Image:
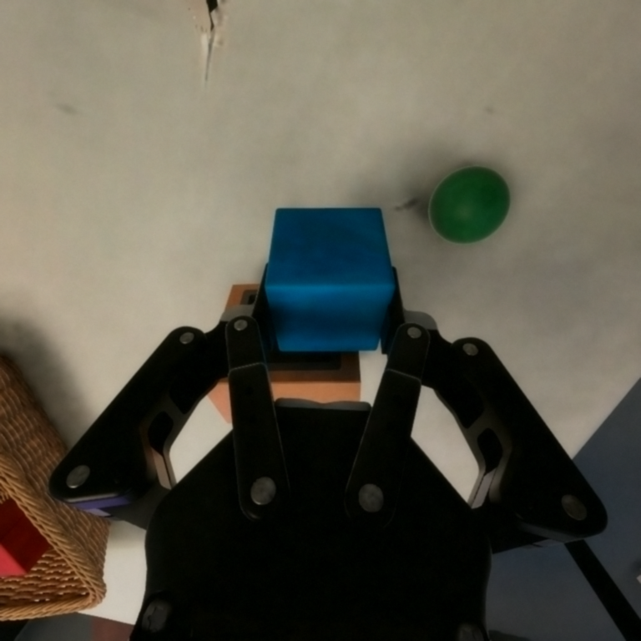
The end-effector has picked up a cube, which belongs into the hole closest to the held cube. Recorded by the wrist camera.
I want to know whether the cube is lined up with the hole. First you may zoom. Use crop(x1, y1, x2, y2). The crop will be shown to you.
crop(170, 90, 550, 470)
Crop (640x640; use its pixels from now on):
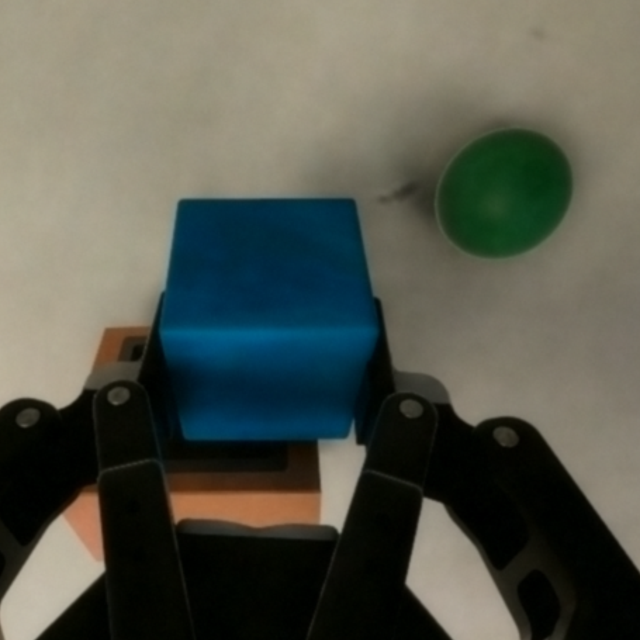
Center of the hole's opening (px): (195, 395)
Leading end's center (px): (265, 375)
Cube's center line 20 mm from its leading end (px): (266, 335)
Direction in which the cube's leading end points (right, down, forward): [0.01, 0.57, 0.82]
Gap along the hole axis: 9.0 mm
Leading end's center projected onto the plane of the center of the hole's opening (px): (266, 393)
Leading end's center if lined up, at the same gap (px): (191, 377)
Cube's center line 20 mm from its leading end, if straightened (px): (261, 329)

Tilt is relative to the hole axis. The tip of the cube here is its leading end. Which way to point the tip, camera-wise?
Toward the camera.

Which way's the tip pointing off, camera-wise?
Away from the camera.

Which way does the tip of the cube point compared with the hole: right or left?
Left

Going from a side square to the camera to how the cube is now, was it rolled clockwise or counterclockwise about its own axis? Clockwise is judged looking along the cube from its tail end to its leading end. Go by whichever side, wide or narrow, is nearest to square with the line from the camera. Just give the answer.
Counterclockwise

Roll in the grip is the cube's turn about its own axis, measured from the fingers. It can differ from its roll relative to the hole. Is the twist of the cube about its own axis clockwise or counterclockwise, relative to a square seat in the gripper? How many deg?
3° counterclockwise

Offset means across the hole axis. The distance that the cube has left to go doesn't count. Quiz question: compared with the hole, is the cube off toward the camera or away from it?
Toward it
